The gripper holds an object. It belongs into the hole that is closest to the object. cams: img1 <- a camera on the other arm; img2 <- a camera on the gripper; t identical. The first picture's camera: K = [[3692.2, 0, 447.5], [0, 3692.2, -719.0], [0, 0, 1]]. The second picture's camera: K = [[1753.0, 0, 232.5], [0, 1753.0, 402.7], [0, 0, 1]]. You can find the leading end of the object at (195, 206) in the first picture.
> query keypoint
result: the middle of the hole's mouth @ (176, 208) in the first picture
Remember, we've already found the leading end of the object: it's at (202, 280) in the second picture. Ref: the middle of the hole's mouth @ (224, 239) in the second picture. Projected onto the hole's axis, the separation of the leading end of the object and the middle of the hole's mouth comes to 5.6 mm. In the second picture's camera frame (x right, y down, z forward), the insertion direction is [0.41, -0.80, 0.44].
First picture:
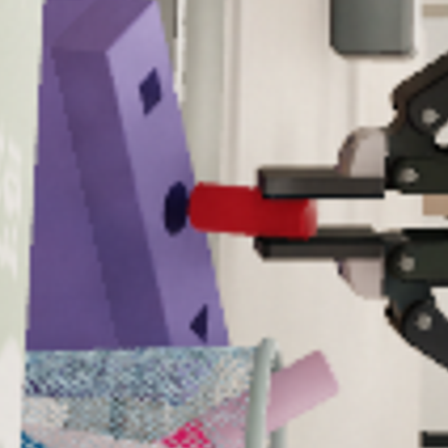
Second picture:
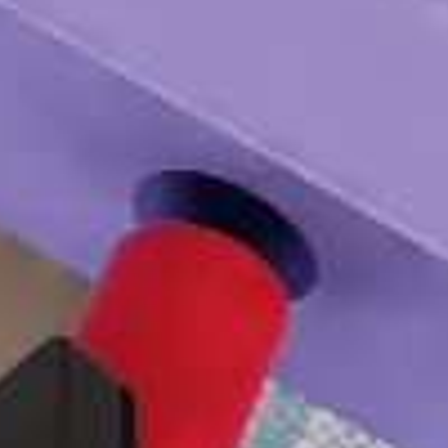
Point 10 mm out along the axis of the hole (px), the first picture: (203, 212)
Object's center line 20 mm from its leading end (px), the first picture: (253, 211)
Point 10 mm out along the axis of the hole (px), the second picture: (172, 336)
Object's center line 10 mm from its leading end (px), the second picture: (158, 378)
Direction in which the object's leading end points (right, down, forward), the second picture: [0.32, -0.78, 0.53]
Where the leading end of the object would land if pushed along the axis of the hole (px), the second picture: (231, 225)
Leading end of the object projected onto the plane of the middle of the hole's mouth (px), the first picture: (179, 204)
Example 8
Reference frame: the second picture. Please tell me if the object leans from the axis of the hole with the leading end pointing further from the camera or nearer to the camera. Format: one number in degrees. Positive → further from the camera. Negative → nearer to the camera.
7
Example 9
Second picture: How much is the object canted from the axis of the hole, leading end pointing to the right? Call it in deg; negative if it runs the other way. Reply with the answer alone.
-3
